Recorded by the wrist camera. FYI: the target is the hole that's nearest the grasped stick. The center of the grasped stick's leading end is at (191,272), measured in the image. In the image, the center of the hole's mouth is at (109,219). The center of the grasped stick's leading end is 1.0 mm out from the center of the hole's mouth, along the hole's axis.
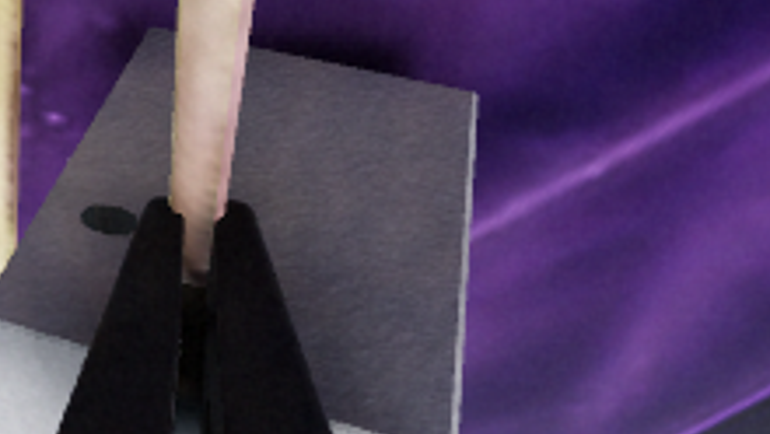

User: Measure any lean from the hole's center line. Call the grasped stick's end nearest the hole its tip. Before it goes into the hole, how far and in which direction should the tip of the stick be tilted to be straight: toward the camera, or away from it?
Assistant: 19° toward the camera
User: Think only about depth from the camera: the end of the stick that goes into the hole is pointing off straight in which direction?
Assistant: Away from the camera
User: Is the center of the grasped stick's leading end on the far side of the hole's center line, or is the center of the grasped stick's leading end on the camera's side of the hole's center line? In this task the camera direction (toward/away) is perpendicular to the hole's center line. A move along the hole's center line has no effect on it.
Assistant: camera's side
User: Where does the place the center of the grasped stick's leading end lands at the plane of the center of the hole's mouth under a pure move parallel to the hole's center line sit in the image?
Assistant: (190,278)
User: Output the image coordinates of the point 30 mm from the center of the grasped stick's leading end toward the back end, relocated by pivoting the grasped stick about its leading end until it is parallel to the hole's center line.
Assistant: (210,27)
